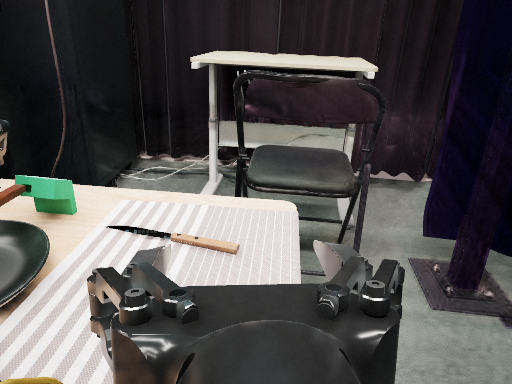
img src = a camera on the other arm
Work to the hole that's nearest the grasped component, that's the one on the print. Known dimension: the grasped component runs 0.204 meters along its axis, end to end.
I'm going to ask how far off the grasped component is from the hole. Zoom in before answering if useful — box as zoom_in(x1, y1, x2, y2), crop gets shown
zoom_in(0, 130, 100, 230)
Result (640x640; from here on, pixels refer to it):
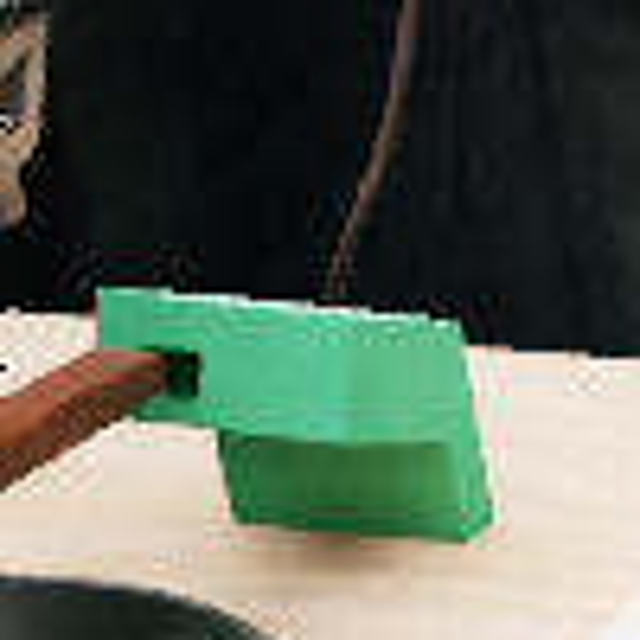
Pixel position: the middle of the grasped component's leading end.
(125, 370)
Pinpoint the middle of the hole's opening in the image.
(163, 372)
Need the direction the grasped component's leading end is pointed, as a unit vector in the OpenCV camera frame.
[-0.03, -0.34, 0.94]
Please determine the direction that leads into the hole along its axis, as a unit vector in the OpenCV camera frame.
[0.06, 0.00, 1.00]
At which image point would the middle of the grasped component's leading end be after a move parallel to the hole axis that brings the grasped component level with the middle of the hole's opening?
(163, 370)
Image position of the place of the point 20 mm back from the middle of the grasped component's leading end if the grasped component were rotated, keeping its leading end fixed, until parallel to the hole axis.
(58, 368)
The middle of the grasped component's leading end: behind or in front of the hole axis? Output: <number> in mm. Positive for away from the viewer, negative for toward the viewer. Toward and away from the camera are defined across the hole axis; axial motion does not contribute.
0.0
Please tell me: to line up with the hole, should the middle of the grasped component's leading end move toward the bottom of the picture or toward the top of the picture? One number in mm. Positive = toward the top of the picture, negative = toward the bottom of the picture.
-0.5
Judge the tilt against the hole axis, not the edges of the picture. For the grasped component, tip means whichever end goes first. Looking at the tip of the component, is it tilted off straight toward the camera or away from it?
Away
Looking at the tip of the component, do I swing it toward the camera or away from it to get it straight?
Toward
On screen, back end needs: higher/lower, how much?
Higher, 20°
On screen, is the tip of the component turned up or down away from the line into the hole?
up
